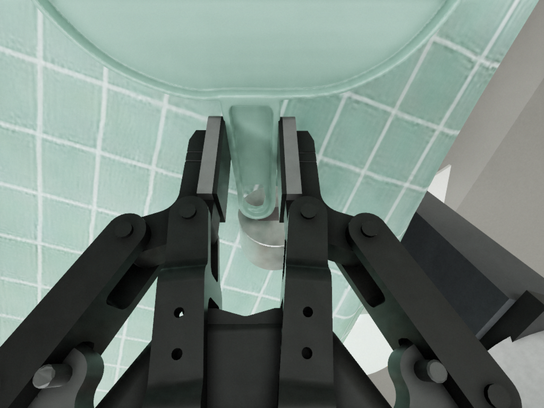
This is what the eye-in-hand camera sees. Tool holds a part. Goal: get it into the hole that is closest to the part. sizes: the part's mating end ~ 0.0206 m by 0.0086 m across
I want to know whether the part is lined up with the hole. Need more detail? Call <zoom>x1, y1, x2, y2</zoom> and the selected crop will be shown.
<zoom>170, 100, 320, 250</zoom>
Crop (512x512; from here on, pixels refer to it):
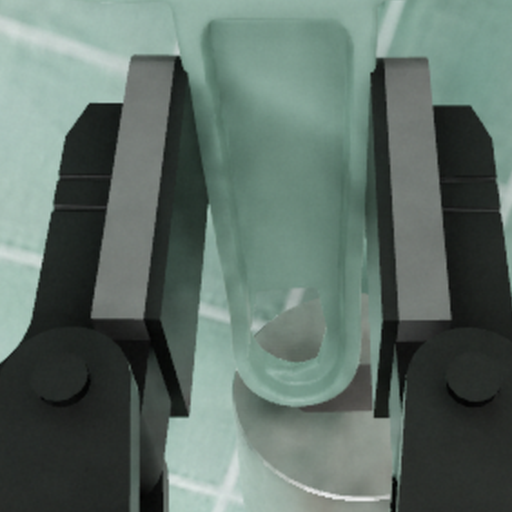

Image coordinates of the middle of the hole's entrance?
(358, 387)

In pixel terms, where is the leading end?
(298, 389)

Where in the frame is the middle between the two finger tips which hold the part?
(283, 153)

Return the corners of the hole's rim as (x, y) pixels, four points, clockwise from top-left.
(295, 365), (419, 363), (423, 410), (296, 412)

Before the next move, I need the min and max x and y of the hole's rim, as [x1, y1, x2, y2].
[295, 363, 423, 412]

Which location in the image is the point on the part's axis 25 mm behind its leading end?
(292, 298)

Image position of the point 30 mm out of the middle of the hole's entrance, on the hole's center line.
(367, 272)

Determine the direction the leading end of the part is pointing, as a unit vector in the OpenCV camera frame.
[-0.01, 0.58, 0.81]

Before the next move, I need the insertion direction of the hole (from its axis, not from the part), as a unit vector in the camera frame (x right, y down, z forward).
[-0.04, 0.60, 0.80]

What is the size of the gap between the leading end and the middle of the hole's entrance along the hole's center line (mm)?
0.5 mm

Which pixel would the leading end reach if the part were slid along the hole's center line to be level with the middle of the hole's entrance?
(298, 391)

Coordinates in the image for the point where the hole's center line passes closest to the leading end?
(359, 385)

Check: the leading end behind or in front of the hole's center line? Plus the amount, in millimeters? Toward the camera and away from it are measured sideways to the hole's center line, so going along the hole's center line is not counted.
in front, 1.2 mm

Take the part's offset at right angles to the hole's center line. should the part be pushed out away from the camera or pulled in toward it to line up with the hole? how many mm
pushed out away from the camera, 1.2 mm

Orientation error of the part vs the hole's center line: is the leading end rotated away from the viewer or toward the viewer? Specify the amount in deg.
away, 1.5°

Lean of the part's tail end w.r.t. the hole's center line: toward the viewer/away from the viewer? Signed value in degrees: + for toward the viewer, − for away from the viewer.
1.5

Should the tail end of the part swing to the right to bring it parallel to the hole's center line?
yes

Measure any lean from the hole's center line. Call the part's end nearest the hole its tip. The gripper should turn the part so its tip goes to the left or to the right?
So the tip goes to the left.

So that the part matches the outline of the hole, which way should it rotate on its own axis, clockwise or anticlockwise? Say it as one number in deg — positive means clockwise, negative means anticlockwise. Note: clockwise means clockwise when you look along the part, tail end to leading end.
-1.4
